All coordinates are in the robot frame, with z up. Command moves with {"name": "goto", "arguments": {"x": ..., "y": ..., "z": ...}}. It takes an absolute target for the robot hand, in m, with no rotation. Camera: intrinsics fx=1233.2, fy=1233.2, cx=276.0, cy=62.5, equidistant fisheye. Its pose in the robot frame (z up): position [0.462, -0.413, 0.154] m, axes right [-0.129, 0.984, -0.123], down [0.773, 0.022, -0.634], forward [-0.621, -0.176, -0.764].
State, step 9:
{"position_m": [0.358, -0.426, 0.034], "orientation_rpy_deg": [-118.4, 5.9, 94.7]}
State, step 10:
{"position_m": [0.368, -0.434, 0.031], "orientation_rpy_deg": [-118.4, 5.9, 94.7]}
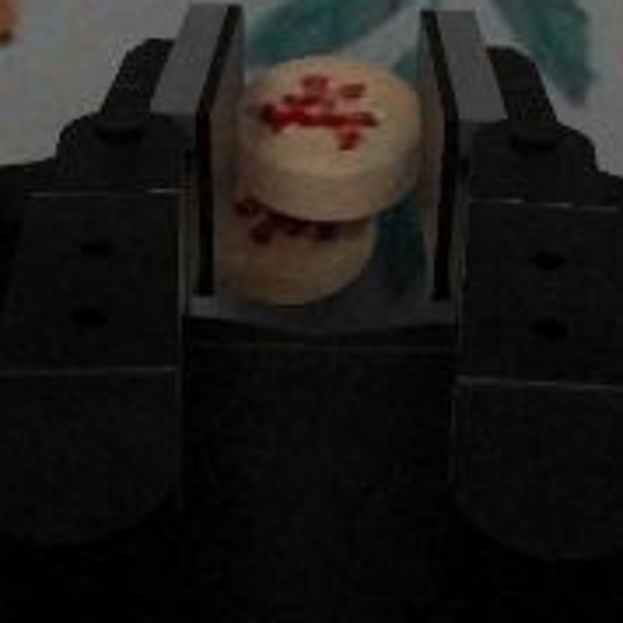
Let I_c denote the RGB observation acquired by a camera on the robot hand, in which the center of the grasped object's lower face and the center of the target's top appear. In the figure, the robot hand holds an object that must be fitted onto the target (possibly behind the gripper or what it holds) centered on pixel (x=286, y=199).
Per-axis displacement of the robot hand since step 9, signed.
[0.010, -0.008, -0.003]
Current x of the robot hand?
0.368 m
